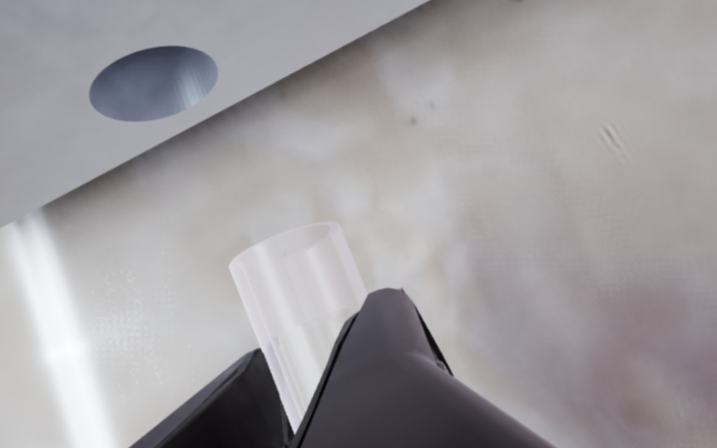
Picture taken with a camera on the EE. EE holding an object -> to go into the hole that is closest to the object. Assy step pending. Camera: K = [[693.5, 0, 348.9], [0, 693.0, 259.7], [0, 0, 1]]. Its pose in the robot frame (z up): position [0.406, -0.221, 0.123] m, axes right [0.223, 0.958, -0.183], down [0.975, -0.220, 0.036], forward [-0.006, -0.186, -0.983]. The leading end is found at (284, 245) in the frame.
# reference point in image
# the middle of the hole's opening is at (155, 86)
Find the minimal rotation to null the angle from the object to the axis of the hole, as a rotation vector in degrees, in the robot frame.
[1, -4, 0]
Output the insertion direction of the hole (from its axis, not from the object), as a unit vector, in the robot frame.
[-0.96, -0.18, -0.20]
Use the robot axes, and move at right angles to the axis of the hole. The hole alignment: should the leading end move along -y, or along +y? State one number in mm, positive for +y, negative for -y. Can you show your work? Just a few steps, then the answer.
Move right ≈ -8.8 mm, along [-0.11, 0.94, -0.31]
Move farther from the camera ≈ -3.1 mm, along [0.24, -0.28, -0.93]
y: -8.8 × 0.94 + -3.1 × -0.28 = -7.4 mm
Answer: -7.4
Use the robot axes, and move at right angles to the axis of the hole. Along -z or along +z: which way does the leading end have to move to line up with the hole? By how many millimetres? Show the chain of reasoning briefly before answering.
Move right ≈ -8.8 mm, along [-0.11, 0.94, -0.31]
Move farther from the camera ≈ -3.1 mm, along [0.24, -0.28, -0.93]
z: -8.8 × -0.31 + -3.1 × -0.93 = 5.6 mm
Answer: 5.6 mm +z
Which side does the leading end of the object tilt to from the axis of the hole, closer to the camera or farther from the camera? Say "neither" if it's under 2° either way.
closer
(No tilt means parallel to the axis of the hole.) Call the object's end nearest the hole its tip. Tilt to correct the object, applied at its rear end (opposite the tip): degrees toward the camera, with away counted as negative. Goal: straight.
4°
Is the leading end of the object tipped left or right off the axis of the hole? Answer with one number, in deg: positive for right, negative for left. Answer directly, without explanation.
-1
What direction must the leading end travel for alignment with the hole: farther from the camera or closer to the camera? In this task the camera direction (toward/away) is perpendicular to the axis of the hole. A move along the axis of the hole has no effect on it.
closer
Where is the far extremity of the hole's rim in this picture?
(169, 116)
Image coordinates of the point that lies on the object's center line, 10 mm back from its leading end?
(313, 318)
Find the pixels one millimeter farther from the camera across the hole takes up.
4.2
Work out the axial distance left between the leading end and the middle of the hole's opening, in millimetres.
25.3
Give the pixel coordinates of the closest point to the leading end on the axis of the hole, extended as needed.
(214, 262)
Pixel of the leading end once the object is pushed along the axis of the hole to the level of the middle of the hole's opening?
(223, 78)
